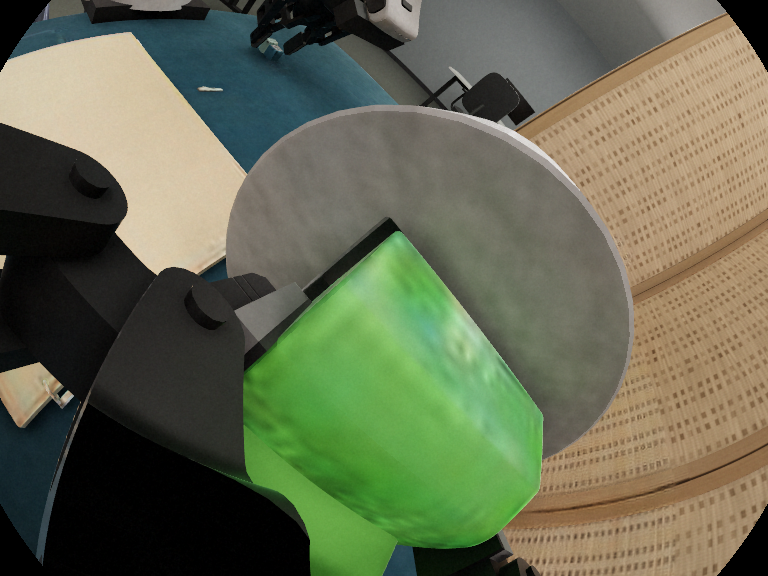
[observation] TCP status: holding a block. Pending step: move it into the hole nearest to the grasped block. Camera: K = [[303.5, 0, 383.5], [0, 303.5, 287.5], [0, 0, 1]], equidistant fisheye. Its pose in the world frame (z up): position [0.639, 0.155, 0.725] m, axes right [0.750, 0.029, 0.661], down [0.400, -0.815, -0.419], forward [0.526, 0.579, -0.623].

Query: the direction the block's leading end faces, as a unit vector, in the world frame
[0.51, 0.86, -0.07]
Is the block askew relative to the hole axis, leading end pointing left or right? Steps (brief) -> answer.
Leading end at (395, 377)
30 mm back along its center line: (349, 466)
If it were straight, that would be at (343, 465)
The difference has a component of 4.8 px right
At about 4.46 px/mm, that's 4.8 / 4.46 = 1.1 mm
Its rear end leans asin(1.1 / 30) = 2° that way, so its leading end points left
Answer: Left
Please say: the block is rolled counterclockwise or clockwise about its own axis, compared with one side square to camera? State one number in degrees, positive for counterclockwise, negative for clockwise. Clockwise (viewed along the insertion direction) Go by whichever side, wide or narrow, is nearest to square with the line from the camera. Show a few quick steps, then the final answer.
Across its leading end, its midline runs from (319, 294) to (457, 439)
Square to the camera, that would run from (301, 328) to (492, 421)
So it's rolled about 30° clockwise
Answer: -30
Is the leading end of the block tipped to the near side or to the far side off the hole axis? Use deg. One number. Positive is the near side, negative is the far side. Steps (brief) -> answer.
If it were straight, the block would be seen about 53° from end-on
It's seen about 49° from end-on
Its rear end leans 53 - 49 = 4° to the near side, so its leading end points to the far side
Answer: -4
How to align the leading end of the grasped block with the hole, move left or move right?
Left
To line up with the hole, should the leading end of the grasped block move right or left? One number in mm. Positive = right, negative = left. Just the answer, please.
-5.1
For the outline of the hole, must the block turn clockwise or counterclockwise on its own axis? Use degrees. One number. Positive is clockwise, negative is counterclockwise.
1
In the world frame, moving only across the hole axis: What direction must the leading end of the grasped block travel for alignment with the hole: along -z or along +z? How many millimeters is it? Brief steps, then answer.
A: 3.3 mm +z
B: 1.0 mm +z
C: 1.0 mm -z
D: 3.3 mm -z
Move right ≈ -5.1 mm, along [0.76, -0.46, 0.46]
Move to the far side ≈ 1.1 mm, along [0.39, -0.24, -0.89]
z: -5.1 × 0.46 + 1.1 × -0.89 = -3.3 mm
Answer: D
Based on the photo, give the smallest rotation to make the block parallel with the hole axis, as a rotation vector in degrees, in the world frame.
[3, -2, 0]
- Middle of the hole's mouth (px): (386, 359)
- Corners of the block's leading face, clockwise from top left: (272, 336), (400, 227), (544, 414), (392, 452)
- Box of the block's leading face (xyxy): [272, 227, 544, 452]
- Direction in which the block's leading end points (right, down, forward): [0.37, -0.46, 0.81]
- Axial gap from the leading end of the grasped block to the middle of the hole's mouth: 5.0 mm
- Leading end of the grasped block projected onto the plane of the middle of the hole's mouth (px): (402, 366)
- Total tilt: 4°
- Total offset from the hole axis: 5.2 mm
